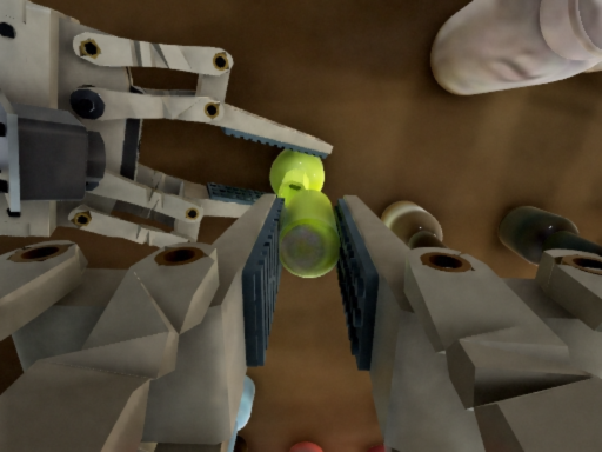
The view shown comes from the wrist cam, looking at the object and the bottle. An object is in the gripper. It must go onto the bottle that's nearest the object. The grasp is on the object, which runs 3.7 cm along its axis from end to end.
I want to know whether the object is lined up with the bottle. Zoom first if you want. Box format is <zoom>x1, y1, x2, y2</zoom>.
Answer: <zoom>240, 160, 360, 280</zoom>
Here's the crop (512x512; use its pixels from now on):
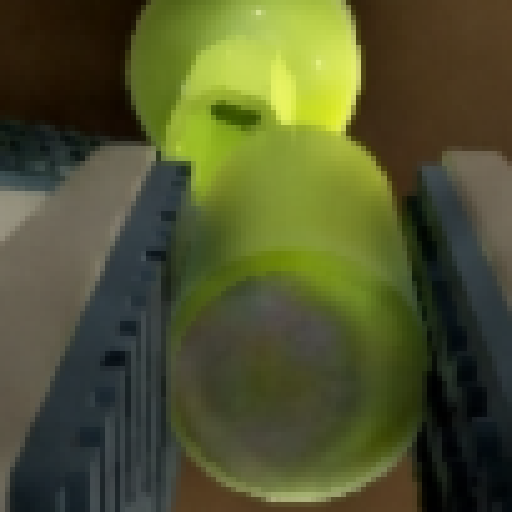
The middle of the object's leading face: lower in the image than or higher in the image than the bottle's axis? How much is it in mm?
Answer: Lower, 2.6 mm
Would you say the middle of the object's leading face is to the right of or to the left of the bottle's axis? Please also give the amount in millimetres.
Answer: Right, 7.0 mm
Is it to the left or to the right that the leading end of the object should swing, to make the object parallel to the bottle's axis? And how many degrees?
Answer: Left, 1°
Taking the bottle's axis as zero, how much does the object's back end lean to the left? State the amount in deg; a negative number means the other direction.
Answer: +1
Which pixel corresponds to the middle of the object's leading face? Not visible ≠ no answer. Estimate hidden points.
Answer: [298, 214]
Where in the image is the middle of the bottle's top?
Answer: [226, 152]
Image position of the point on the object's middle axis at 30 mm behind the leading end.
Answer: [295, 344]
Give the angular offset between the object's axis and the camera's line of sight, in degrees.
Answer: 17°
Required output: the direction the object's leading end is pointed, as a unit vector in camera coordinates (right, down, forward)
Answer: [0.03, -0.34, 0.94]
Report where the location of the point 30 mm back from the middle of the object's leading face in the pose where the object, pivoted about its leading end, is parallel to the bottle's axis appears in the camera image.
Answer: [300, 337]
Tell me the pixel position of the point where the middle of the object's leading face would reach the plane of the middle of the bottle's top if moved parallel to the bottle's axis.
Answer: [298, 178]
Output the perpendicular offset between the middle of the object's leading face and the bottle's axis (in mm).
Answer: 7.4 mm
